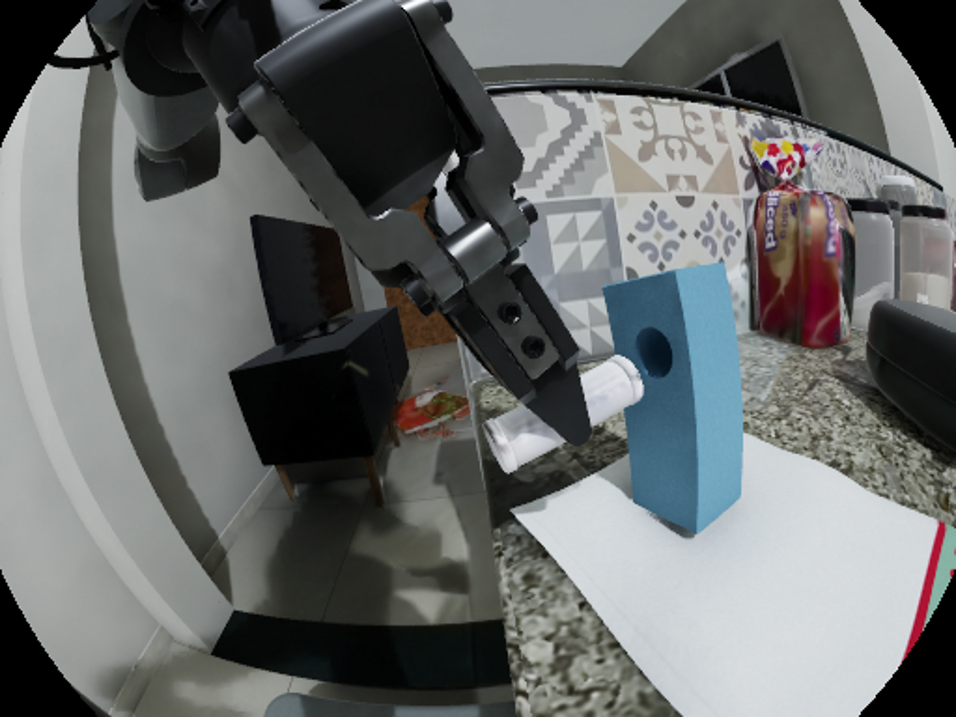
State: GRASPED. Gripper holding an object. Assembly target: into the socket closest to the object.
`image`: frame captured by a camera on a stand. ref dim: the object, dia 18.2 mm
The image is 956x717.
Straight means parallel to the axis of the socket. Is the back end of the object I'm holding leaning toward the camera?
No.

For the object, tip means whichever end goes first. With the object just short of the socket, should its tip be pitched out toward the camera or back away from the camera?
Back away from the camera

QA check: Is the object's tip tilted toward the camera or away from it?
The tip is tilted 10° toward the camera.

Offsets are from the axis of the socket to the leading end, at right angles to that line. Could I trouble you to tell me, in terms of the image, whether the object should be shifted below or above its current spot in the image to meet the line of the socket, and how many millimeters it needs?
Above, 5.2 mm

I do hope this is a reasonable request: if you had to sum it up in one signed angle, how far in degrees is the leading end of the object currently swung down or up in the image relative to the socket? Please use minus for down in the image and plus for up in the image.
+8°

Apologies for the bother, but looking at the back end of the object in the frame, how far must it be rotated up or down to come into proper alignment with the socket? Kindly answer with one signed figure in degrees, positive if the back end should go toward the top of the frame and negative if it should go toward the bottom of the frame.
+8°

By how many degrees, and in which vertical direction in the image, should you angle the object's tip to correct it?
8° down

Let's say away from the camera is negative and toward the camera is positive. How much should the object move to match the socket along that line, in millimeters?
+3.5 mm

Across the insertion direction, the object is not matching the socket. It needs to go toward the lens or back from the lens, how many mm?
Toward the lens, 3.5 mm.

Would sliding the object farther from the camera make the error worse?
Yes
